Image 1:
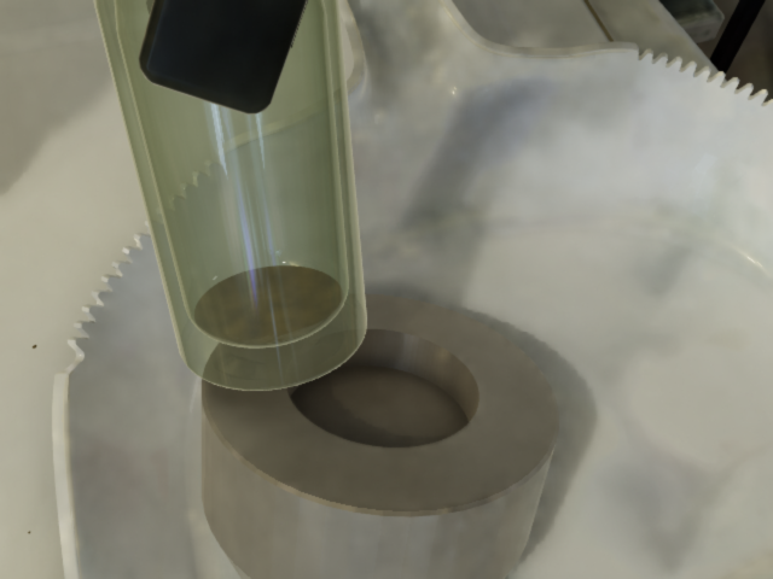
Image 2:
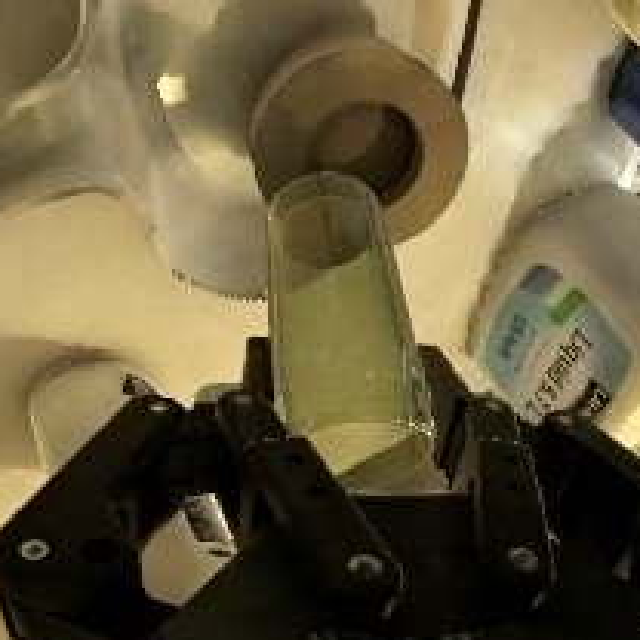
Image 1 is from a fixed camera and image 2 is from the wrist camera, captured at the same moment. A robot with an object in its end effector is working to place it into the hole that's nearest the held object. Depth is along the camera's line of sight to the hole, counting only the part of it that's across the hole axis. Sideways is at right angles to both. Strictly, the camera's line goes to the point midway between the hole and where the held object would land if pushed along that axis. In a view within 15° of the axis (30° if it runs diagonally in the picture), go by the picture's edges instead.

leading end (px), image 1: (274, 335)
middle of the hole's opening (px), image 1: (383, 382)
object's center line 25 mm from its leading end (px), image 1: (259, 243)
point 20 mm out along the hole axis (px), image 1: (393, 309)
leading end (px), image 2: (323, 218)
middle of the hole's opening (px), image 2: (365, 158)
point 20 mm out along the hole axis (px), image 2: (376, 179)
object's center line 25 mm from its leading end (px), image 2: (330, 262)
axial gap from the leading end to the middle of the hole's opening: 4.8 mm
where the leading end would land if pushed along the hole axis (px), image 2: (322, 212)
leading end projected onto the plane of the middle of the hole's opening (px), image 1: (274, 352)
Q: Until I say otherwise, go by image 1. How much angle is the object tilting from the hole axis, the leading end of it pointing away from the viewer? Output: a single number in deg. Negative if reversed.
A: 1.9
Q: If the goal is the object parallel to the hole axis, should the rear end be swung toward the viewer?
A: no
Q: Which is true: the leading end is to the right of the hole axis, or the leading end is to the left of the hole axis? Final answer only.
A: left
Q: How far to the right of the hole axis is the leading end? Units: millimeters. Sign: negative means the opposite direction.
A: -26.5
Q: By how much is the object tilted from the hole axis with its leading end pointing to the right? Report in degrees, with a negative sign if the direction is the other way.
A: 10.0
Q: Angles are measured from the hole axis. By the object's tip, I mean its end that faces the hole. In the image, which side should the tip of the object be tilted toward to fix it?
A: Left
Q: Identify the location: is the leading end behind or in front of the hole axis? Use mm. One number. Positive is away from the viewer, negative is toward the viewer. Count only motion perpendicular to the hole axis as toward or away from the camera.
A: 8.1
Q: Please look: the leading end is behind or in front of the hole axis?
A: behind
